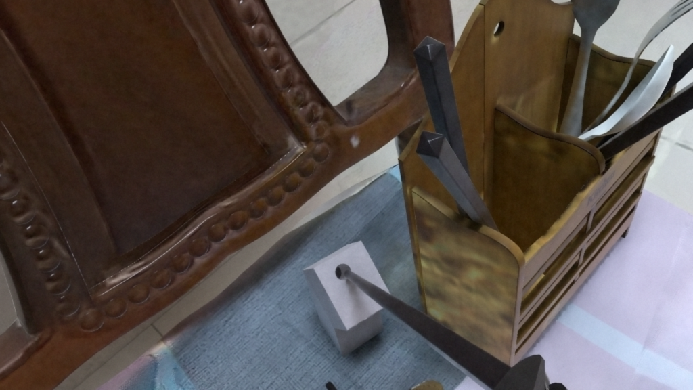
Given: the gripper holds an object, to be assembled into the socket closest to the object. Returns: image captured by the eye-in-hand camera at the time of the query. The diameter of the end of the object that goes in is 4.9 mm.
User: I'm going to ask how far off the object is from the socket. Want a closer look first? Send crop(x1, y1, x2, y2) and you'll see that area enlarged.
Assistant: crop(310, 230, 410, 330)
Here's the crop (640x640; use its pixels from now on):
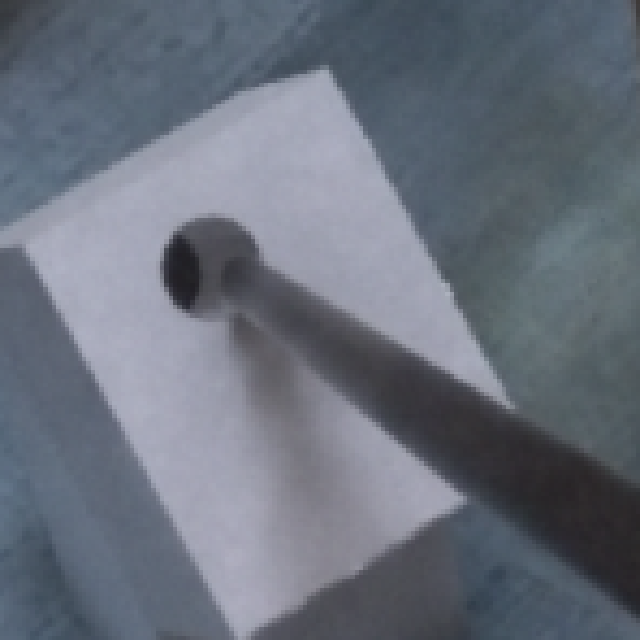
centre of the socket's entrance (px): (212, 268)
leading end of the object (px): (242, 280)
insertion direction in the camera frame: [-0.26, 0.15, 0.95]
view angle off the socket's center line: 14.9°
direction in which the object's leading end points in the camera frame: [-0.17, 0.01, 0.98]
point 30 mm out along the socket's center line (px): (308, 256)

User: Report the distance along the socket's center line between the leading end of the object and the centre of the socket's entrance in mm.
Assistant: Unclear from nearly end-on: roughly 0 to 15 mm. A look from the side would settle it.
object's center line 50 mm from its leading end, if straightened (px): (418, 260)
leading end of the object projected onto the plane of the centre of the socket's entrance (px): (239, 280)

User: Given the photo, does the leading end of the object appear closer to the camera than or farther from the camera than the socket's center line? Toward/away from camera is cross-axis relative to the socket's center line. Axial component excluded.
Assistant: farther

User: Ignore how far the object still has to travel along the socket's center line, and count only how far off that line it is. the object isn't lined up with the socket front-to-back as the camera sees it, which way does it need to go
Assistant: forward, toward the camera

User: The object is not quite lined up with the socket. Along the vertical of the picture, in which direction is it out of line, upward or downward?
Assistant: Downward

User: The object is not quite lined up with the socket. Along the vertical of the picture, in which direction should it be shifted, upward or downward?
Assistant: Upward

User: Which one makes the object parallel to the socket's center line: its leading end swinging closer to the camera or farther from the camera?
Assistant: closer

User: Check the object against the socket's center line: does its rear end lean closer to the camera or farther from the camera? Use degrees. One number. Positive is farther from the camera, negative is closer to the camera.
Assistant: -6.0

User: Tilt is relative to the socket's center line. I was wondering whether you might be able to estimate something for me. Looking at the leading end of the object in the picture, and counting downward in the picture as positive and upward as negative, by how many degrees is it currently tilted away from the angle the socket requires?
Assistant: -8.0°
